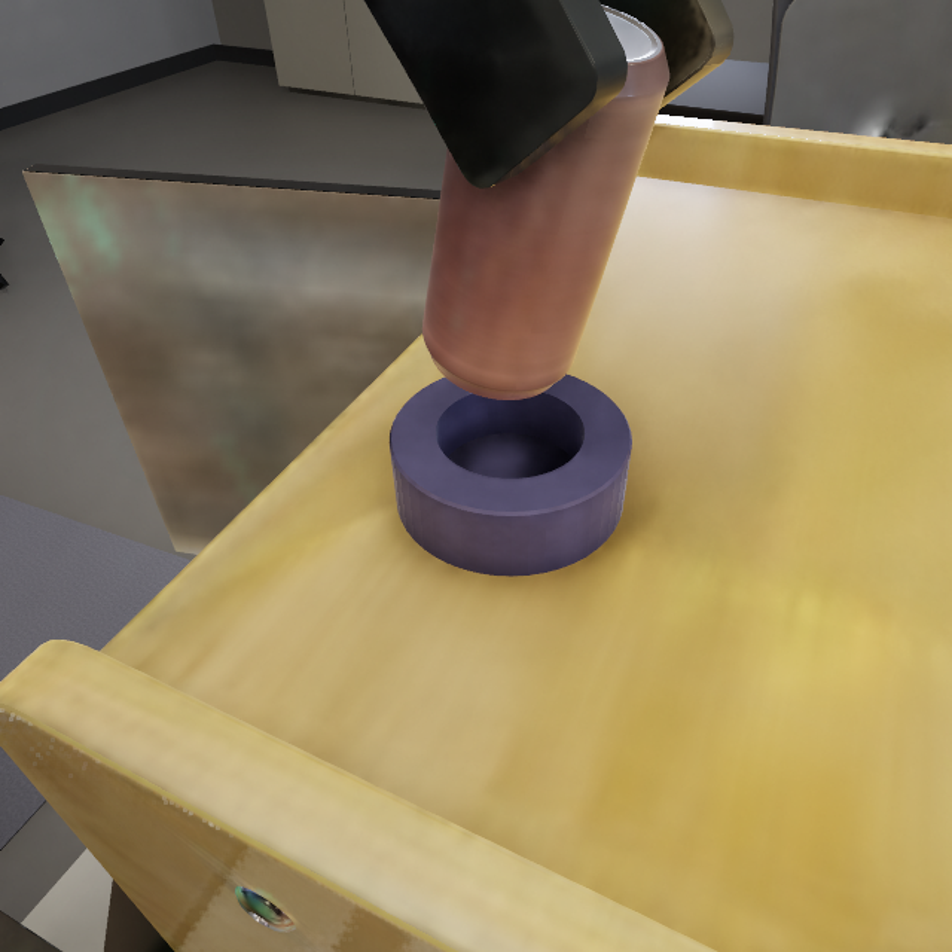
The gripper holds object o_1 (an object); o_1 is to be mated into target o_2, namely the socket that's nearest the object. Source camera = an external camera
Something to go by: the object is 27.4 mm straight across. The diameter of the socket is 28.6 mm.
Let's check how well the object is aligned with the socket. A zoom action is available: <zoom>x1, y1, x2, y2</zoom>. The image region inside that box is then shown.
<zoom>190, 70, 690, 570</zoom>
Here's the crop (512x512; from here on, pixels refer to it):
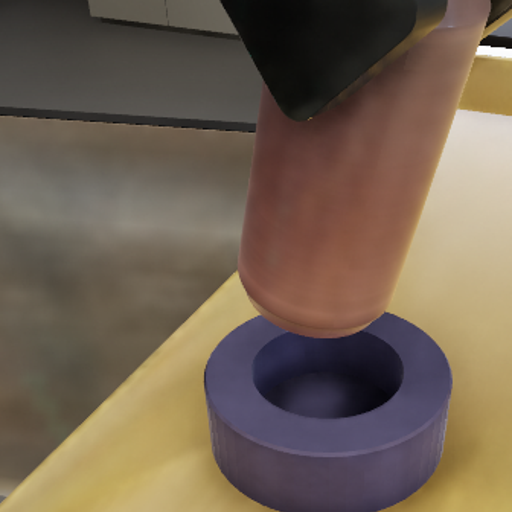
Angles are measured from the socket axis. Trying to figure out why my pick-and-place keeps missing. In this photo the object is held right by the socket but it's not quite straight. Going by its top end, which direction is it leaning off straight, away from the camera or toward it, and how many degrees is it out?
Toward the camera, 7.1°
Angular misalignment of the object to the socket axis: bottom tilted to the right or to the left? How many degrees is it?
10.9° left
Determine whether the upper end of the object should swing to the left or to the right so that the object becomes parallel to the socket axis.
left
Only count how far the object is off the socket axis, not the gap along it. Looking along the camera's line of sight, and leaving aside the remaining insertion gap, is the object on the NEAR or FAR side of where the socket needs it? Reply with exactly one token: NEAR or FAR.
FAR
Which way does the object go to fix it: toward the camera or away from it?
Toward the camera, 1 mm.
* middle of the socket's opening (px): (327, 368)
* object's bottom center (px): (312, 292)
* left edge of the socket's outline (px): (251, 368)
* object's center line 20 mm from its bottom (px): (335, 193)
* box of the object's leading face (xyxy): [242, 248, 381, 341]
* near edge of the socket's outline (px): (327, 418)
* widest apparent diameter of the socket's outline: 152 px
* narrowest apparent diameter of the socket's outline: 93 px
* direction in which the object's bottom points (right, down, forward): [-0.16, 0.65, 0.74]
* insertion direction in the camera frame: [0.02, 0.75, 0.66]
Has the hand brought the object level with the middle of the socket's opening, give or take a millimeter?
no
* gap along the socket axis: 16 mm
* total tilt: 13.0°
